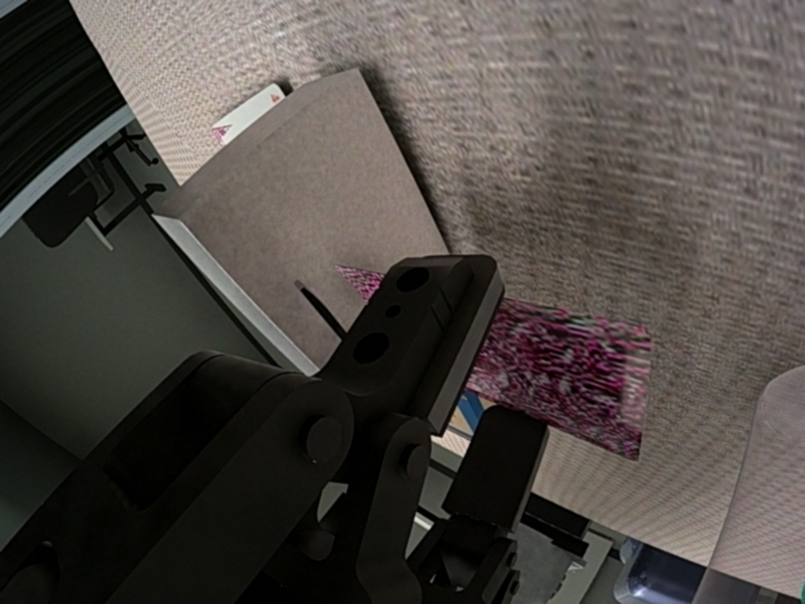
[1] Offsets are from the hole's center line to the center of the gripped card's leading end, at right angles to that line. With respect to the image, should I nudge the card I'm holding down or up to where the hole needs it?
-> down
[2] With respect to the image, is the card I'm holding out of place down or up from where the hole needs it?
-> up
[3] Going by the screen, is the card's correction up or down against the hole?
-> The correction is down on the screen.
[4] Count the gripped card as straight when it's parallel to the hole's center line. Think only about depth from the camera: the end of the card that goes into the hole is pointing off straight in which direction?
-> Away from the camera
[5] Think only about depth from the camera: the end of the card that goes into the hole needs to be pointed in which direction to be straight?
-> Toward the camera
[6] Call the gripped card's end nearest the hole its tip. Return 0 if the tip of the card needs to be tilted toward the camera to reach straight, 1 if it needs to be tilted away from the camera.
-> 0
